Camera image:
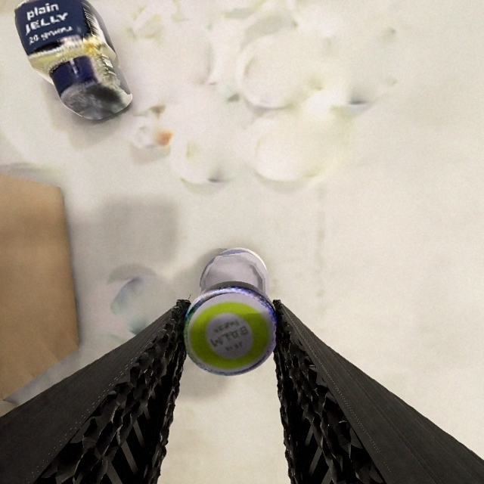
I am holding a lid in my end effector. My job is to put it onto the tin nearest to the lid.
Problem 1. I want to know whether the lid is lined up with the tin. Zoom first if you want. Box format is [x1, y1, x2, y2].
[140, 220, 350, 430]
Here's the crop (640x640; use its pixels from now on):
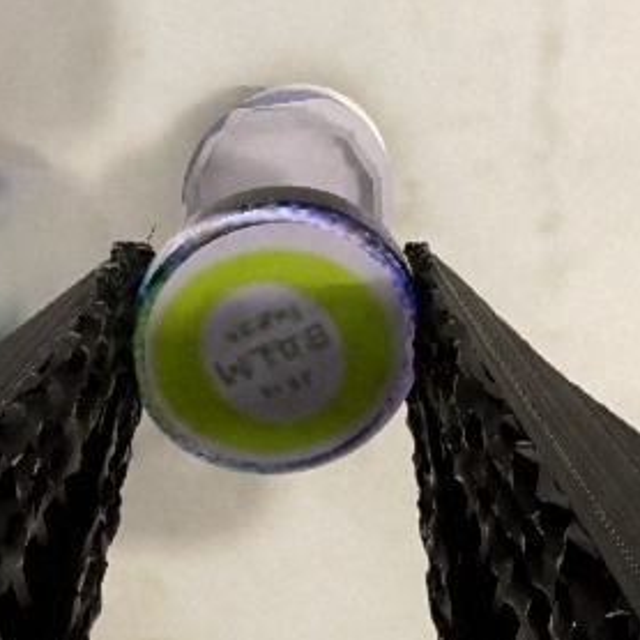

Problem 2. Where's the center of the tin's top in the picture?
(282, 208)

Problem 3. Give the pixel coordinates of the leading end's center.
(276, 319)

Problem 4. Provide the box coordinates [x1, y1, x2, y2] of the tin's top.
[185, 109, 382, 304]

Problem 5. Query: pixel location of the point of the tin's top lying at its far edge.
(253, 301)

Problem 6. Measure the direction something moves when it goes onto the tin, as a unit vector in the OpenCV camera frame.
[0.07, -0.06, 1.00]

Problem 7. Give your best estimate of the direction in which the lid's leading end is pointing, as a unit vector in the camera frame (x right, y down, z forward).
[-0.02, -0.17, 0.99]

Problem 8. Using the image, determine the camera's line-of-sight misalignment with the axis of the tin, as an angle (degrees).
17.6

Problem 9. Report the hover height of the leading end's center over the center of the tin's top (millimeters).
19

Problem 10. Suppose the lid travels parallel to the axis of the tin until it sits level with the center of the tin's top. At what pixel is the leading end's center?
(289, 270)

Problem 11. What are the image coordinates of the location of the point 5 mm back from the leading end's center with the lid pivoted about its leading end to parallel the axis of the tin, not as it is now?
(272, 336)

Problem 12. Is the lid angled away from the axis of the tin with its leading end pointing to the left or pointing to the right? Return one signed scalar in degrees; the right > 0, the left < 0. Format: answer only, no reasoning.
-6.6

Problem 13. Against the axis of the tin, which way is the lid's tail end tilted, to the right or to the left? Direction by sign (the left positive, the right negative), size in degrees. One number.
-6.6

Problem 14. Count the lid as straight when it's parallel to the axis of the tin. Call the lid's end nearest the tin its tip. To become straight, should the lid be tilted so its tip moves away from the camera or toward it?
It should be tilted so its tip moves away from the camera.

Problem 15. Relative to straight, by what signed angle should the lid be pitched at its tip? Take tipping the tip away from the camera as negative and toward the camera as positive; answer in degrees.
-4.5°

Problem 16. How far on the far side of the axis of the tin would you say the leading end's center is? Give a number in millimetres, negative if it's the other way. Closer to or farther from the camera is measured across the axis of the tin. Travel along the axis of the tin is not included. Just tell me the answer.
10

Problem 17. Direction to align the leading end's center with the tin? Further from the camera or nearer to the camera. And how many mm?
10 mm nearer

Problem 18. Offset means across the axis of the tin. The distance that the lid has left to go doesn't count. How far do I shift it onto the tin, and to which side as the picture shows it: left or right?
4 mm to the left
